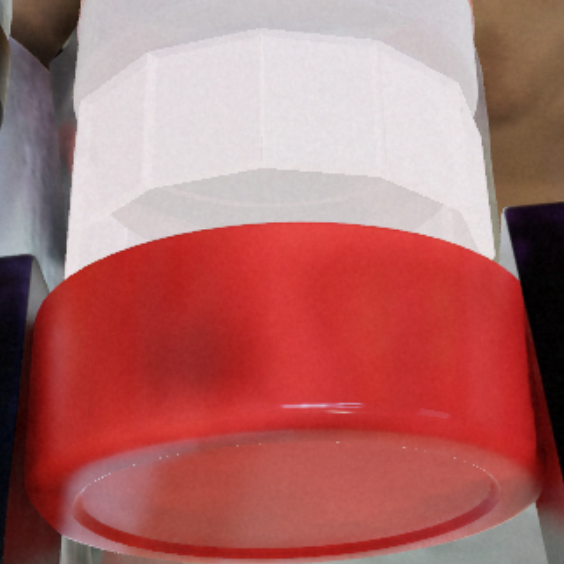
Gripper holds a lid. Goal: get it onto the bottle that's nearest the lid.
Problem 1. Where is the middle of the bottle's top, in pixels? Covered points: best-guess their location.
(279, 267)
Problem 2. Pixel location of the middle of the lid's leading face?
(285, 331)
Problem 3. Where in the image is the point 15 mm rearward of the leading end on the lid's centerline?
(288, 466)
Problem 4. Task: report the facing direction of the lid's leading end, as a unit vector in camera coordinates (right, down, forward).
[-0.04, -0.85, 0.53]
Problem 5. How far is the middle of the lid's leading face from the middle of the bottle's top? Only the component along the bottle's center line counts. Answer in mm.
6.9 mm
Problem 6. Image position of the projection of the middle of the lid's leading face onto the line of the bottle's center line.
(280, 325)
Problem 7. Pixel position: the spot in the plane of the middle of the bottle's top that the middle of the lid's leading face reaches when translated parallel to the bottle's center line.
(284, 274)
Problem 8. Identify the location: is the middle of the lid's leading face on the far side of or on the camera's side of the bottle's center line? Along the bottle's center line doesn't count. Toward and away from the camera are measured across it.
Far side
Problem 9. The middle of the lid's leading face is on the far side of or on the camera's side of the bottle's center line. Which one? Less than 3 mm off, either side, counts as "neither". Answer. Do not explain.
neither
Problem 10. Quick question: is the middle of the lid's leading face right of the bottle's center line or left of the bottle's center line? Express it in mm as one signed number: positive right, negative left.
+0.5
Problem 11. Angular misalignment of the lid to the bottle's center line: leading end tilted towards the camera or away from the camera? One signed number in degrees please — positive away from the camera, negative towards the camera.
0
